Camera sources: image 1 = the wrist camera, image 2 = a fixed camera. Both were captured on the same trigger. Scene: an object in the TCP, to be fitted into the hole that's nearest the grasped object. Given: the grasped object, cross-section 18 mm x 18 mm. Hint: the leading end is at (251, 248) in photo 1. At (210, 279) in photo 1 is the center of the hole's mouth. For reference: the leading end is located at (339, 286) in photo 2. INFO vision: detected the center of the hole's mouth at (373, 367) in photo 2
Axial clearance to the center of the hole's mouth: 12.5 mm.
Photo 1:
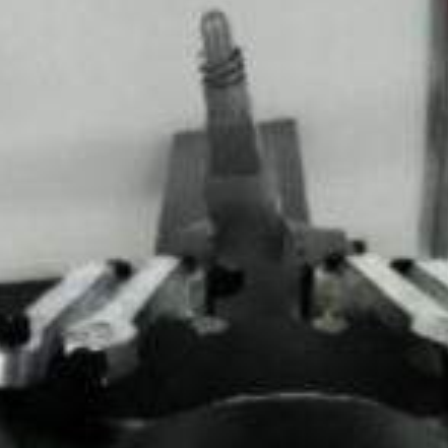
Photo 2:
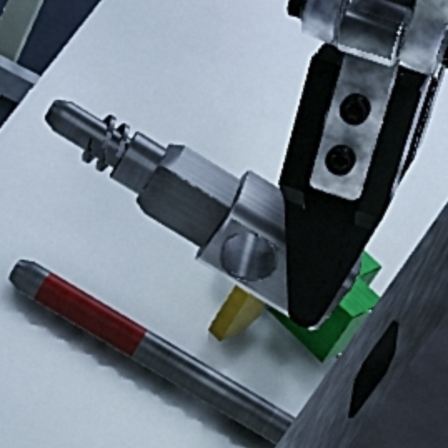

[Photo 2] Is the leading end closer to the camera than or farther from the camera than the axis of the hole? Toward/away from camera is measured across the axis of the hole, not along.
Farther

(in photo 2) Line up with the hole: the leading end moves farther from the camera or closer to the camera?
Closer

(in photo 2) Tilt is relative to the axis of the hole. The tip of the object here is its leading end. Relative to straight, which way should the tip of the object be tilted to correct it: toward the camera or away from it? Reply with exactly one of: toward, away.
toward

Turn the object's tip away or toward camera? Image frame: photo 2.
toward

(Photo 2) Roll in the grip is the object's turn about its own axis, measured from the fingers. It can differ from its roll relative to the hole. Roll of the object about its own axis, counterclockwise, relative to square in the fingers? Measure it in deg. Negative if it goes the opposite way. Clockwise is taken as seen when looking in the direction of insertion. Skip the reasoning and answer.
-1

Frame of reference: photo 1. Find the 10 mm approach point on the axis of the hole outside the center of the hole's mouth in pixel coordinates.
(205, 250)

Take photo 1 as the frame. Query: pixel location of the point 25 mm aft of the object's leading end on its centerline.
(239, 172)

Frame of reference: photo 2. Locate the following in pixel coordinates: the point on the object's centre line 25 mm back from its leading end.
(237, 224)

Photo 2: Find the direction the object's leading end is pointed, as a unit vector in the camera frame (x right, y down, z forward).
[0.84, 0.52, 0.15]

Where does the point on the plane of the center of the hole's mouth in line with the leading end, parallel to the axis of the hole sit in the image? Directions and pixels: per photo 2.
(391, 314)

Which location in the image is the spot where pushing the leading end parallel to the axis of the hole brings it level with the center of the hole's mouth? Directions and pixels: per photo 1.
(256, 284)

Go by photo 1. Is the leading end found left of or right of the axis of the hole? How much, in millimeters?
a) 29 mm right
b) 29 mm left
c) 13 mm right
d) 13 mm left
c

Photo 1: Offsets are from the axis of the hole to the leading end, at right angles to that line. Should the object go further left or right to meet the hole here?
left

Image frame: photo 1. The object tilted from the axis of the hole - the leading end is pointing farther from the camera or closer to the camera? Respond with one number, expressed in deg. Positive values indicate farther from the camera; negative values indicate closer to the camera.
4

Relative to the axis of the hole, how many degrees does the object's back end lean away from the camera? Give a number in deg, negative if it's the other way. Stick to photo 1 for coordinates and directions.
-4
